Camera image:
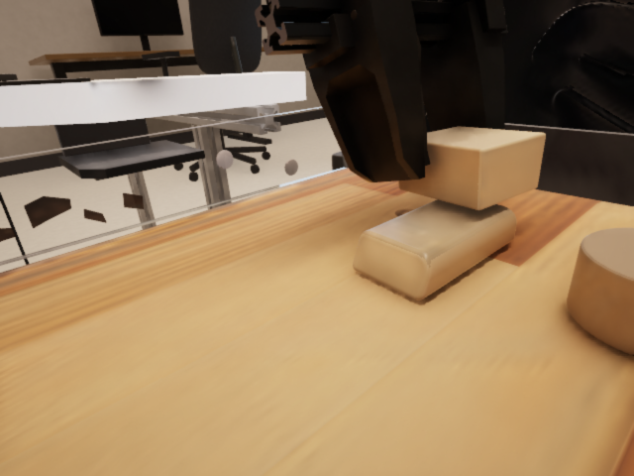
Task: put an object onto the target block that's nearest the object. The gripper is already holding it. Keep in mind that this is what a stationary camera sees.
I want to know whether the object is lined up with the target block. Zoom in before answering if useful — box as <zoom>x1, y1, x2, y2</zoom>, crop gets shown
<zoom>310, 40, 590, 320</zoom>
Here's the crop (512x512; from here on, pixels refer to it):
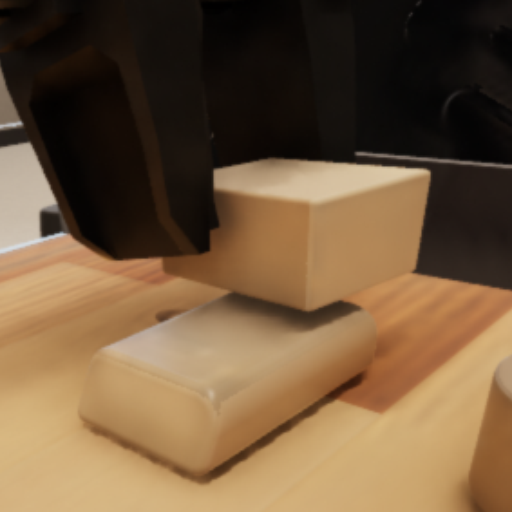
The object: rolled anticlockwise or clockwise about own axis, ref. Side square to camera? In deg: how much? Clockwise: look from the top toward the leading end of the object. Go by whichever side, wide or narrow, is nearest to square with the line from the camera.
Clockwise, 35°
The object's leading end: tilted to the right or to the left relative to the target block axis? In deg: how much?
Right, 1°
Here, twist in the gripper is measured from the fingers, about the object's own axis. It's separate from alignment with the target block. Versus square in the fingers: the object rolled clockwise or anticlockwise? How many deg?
Clockwise, 6°
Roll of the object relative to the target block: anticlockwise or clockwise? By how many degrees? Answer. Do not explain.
Clockwise, 6°
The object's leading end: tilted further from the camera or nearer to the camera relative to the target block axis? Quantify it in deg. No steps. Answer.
Nearer, 1°
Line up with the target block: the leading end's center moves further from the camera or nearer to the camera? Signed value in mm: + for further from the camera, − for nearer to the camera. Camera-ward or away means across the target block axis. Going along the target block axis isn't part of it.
-19.7
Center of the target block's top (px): [237, 325]
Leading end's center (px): [283, 273]
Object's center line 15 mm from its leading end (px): [290, 182]
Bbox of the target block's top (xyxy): [90, 278, 374, 394]
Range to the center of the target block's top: 10.8 cm
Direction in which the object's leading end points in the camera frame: [0.07, 0.92, 0.40]
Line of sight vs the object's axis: 74°
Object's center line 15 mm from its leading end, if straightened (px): [292, 182]
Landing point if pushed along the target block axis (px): [281, 285]
